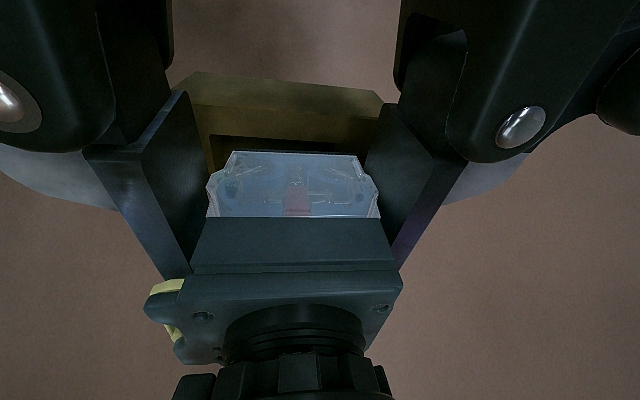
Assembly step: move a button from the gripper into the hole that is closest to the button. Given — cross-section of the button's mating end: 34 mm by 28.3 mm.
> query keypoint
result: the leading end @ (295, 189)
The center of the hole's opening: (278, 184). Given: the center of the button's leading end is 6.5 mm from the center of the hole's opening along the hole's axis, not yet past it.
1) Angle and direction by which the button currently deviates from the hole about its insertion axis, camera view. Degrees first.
2° counterclockwise

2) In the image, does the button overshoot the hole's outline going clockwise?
No.

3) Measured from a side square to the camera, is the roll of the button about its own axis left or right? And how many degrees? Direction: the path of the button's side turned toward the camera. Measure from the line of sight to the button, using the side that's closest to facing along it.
right, 2 degrees

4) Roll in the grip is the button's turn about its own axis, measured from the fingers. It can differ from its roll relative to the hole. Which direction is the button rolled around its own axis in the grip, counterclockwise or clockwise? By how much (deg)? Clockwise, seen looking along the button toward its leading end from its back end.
counterclockwise, 1 degree

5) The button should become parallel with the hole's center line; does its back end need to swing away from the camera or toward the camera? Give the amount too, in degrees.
0 degrees

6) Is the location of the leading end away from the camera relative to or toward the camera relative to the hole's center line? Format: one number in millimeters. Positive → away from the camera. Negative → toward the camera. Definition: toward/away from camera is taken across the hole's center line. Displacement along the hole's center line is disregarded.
-3

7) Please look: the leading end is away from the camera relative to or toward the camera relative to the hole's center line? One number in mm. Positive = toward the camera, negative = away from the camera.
3

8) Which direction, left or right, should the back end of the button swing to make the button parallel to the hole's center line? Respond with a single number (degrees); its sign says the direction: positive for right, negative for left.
0

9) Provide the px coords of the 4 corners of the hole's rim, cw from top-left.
(208, 133), (343, 143), (328, 220), (224, 218)

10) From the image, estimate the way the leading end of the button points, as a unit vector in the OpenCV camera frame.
[-0.08, -0.64, 0.76]

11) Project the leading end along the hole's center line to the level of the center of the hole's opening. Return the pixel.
(294, 177)

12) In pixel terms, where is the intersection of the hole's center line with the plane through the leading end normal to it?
(277, 197)

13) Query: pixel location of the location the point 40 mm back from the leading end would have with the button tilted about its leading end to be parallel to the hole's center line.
(297, 327)
